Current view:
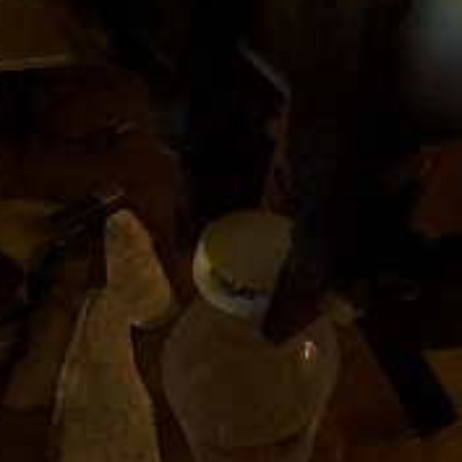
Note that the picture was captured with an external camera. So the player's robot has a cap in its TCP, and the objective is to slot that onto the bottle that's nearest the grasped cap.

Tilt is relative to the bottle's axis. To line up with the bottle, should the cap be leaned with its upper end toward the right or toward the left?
Its upper end should be leaned toward the left.

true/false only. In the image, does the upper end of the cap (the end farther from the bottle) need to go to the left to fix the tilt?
true

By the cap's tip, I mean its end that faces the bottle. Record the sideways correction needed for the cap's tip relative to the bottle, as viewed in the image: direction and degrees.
Right, 11°

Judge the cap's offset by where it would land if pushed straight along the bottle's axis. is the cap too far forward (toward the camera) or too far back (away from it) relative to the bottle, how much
too far forward, 11 mm

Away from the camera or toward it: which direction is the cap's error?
Toward the camera.
